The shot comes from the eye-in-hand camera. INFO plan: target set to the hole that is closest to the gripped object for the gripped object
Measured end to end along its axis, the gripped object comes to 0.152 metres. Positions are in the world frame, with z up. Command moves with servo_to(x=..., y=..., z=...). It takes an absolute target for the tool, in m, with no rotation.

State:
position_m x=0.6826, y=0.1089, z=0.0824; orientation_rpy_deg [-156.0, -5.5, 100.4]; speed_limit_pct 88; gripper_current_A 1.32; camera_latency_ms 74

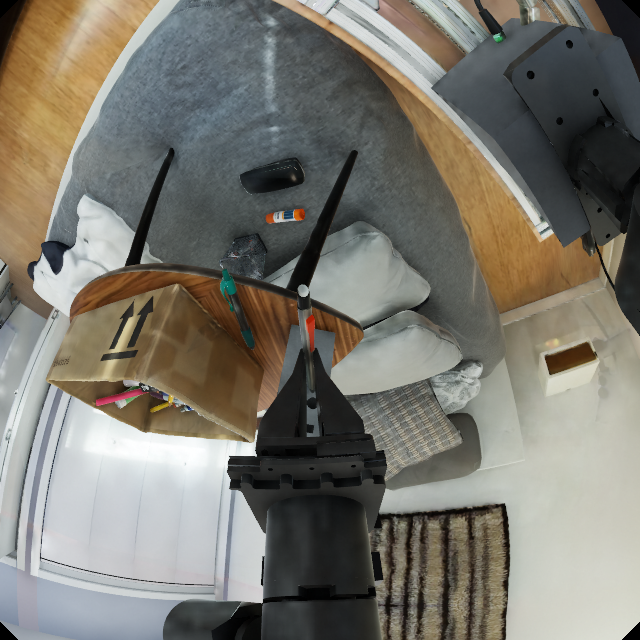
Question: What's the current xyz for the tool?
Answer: x=0.6826, y=0.1089, z=0.0824
